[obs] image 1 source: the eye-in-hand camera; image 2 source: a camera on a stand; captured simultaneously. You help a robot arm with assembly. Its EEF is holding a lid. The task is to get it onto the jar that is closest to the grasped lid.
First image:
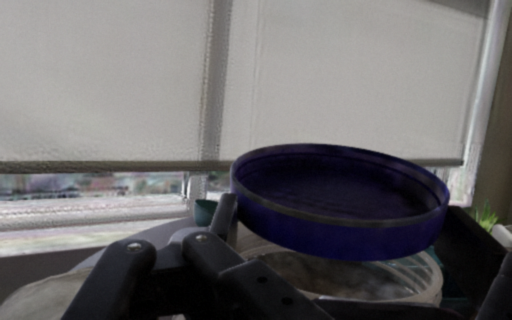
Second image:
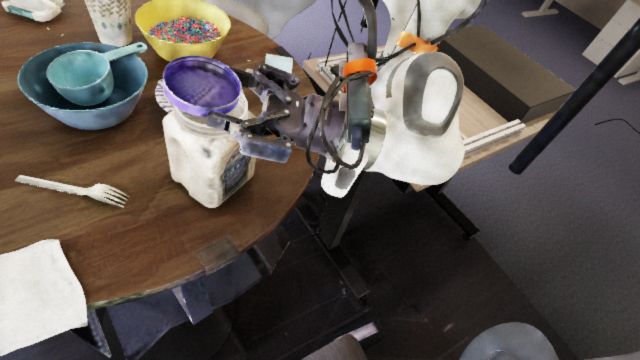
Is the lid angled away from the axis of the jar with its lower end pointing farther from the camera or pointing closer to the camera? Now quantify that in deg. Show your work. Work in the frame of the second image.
Lower end at (202, 90)
10 mm back along its center line: (203, 84)
If it were straight, that would be at (202, 84)
The difference has a component of 0.4 px closer to the camera
At about 0.51 px/mm, that's 0.4 / 0.51 = 0.8 mm
Its upper end leans asin(0.8 / 10) = 5° that way, so its lower end points farther from the camera
=> 5° farther
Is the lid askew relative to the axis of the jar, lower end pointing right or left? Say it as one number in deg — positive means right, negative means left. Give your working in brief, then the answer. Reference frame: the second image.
Lower end at (202, 90)
10 mm back along its center line: (203, 84)
If it were straight, that would be at (202, 84)
The difference has a component of 1.2 px right
At about 0.85 px/mm, that's 1.2 / 0.85 = 1.4 mm
Its upper end leans asin(1.4 / 10) = 8° that way, so its lower end points left
=> -8
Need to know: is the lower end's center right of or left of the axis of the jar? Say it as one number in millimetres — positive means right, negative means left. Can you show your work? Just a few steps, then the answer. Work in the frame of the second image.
Lower end at (202, 90), jar at (211, 102)
Gap along the axis ≈ 14.4 mm
Pushed straight on, it lands at (202, 99)
Its miss has a component of 9.3 px left
Scale that way ≈ 0.82 px/mm
Offset = 9.3 / 0.82 = 11.3 mm
=> -11.3
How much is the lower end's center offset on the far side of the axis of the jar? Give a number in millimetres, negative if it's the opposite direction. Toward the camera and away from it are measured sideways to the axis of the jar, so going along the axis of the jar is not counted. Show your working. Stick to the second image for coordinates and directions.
The second image: lower end at (202, 90), jar at (211, 102)
The first image: lower end at (330, 206), jar at (328, 246)
Let g be the gap along the axis, d the offset away from the second image's camera, and s the offset to the right in the second image
s ≈ -11.4 mm
In the second image it looks 13.4 mm out along the axis: 0.77 g + 0.64 d + 0.01 s = 13.4
In the first image it looks -1.3 mm across the axis (right is positive): 0.91 d + 0.41 s = -1.3
Solving: g = 14.5 mm, d = 3.7 mm
=> 3.7
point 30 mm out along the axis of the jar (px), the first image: (337, 178)
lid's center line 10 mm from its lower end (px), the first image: (333, 185)
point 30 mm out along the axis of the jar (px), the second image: (211, 82)
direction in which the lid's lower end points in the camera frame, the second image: [-0.35, 0.56, 0.75]
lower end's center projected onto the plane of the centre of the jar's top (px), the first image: (326, 236)
